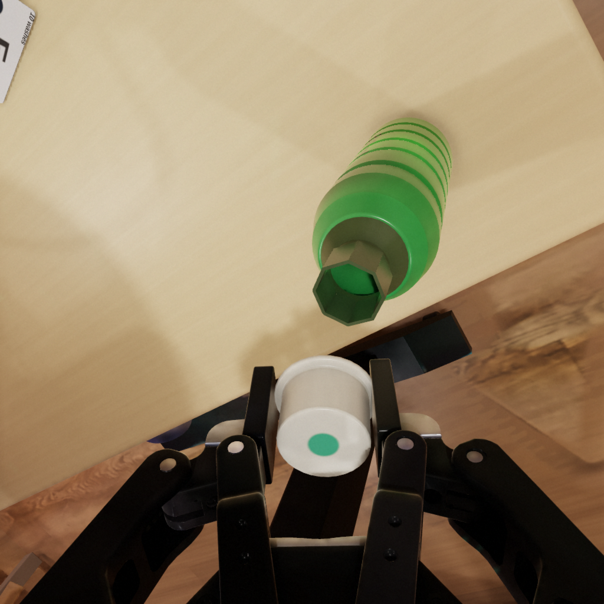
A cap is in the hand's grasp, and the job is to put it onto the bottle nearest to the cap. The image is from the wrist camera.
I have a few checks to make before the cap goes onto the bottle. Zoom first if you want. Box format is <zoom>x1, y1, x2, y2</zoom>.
<zoom>170, 180, 480, 490</zoom>
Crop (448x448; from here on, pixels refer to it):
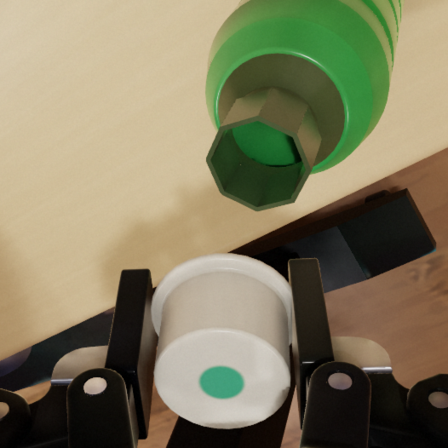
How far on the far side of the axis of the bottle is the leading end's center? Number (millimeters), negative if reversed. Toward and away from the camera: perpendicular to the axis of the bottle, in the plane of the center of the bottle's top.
18.6
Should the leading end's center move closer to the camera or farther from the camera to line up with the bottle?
closer
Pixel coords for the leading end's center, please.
(225, 311)
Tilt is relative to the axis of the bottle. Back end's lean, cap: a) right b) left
a
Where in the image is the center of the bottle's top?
(257, 165)
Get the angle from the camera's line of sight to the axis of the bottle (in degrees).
30°
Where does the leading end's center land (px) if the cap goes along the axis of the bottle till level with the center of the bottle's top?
(258, 227)
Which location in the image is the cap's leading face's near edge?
(249, 254)
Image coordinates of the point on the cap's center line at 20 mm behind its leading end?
(221, 371)
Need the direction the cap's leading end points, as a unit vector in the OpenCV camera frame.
[0.07, -0.52, 0.85]
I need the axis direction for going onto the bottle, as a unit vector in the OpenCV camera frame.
[0.28, -0.46, 0.84]
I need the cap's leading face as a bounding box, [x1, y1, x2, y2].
[151, 251, 299, 366]
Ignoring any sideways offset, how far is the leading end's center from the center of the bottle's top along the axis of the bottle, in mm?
39.5 mm
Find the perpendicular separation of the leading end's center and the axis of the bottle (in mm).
19.9 mm
